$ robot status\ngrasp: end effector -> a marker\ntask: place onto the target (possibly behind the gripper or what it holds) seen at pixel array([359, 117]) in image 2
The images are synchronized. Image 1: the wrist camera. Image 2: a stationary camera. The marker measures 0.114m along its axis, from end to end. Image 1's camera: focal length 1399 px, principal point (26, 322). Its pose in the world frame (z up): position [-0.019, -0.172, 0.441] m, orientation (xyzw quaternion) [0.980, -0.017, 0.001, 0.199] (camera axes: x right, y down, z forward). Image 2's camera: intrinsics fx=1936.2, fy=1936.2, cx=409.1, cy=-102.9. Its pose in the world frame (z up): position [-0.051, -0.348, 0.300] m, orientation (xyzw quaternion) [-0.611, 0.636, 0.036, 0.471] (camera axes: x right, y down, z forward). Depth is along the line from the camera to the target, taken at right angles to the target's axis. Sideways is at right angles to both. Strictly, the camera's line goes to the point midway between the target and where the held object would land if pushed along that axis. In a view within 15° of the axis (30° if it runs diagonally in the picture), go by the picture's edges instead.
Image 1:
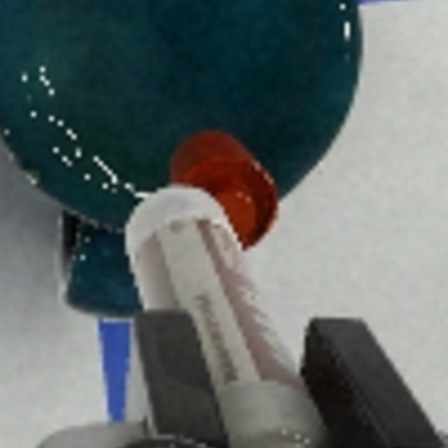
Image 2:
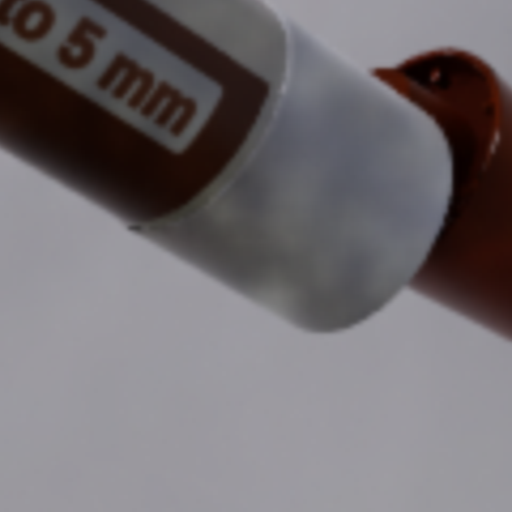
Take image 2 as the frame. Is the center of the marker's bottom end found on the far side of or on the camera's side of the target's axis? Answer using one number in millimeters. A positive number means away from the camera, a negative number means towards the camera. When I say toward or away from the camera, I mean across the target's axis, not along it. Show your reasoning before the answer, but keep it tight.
Image 2: leading end at (360, 219), target at (359, 117)
Image 1: leading end at (177, 235), target at (230, 216)
Let g be the gap along the axis, d the offset away from image 2's camera, and s the offset downward in image 2
s ≈ 6.1 mm
In image 2 it looks -4.2 mm out along the axis: 0.8 g + 0.59 d - 0.02 s = -4.2
In image 1 it looks -9.5 mm across the axis (right is positive): 0.83 d - 0.55 s = -9.5
Solving: g = 0.4 mm, d = -7.4 mm
Final answer: -7.4
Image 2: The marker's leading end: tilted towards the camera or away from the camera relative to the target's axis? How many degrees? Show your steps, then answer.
Leading end at (360, 219)
20 mm back along its center line: (157, 86)
If it were straight, that would be at (161, 86)
The difference has a component of 3.7 px away from the camera
At about 7.83 px/mm, that's 3.7 / 7.83 = 0.5 mm
Its rear end leans asin(0.5 / 20) = 1° that way, so its leading end points towards the camera
Final answer: Towards, 1 degree
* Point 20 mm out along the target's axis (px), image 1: (248, 257)
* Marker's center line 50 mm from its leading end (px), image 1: (217, 346)
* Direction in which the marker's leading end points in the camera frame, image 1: [-0.01, -0.37, 0.93]
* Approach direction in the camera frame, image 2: [0.64, 0.53, 0.55]
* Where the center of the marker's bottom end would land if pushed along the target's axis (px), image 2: (363, 221)
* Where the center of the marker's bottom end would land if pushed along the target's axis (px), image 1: (177, 234)
